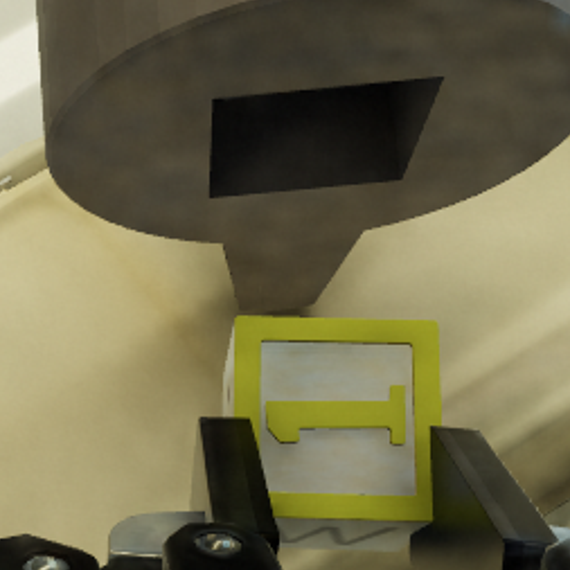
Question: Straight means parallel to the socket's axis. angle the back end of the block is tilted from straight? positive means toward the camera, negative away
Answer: +2°
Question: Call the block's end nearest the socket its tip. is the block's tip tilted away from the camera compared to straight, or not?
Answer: yes
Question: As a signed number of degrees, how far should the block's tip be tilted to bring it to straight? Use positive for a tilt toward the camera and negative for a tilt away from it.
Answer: +2°
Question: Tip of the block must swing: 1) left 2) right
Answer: 1
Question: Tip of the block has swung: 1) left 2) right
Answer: 2
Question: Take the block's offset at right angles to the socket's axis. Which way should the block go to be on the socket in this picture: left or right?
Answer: right
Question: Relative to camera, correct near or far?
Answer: Near
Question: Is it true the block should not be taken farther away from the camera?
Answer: Yes
